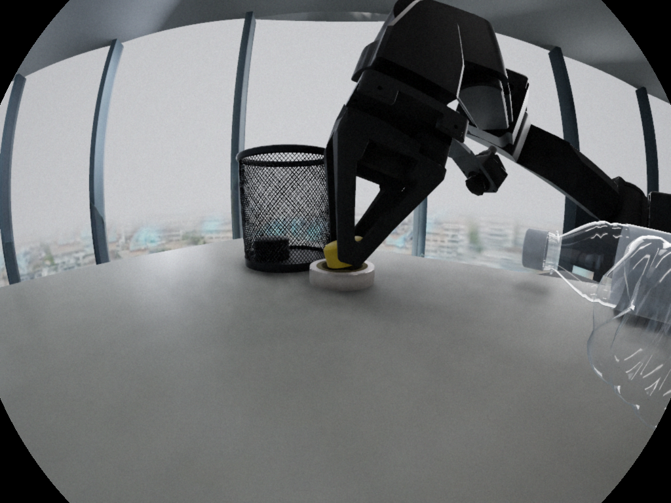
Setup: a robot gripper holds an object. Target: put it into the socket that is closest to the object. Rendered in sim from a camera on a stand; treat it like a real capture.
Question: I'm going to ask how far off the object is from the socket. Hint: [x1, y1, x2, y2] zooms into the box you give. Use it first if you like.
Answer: [290, 220, 410, 340]
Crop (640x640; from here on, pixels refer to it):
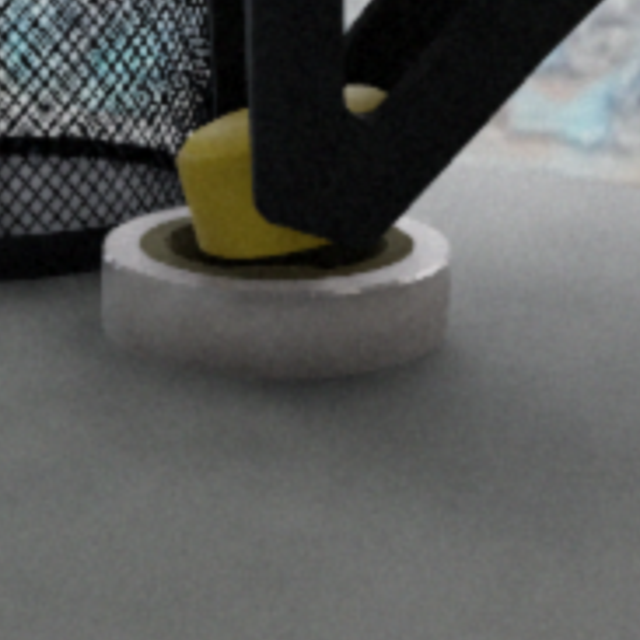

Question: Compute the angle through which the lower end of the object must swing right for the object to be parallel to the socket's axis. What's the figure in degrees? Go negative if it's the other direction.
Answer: -14.7

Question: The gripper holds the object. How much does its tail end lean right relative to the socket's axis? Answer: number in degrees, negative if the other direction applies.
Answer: -14.7

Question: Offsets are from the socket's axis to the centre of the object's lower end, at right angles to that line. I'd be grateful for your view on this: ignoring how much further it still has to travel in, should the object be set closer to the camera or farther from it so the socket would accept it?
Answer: farther

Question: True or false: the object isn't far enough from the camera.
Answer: True

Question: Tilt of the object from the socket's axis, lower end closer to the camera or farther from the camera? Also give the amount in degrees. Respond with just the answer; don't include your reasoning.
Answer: Farther, 2.2°

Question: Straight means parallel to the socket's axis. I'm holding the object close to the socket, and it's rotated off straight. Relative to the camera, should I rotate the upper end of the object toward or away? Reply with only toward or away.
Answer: away

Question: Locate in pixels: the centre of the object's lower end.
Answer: (308, 213)

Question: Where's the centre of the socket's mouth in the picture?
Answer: (276, 240)

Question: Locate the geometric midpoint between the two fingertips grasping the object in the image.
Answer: (288, 204)

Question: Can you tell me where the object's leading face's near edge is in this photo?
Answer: (311, 248)

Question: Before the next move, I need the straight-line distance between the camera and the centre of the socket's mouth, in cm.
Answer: 18.2 cm

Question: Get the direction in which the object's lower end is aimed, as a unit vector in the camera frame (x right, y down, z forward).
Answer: [0.25, 0.94, 0.23]

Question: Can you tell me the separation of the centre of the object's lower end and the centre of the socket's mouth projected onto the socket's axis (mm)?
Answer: 6.4 mm

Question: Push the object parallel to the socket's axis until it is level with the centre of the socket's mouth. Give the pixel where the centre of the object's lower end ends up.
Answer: (308, 262)

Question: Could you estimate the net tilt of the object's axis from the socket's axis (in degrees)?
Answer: 14.9°
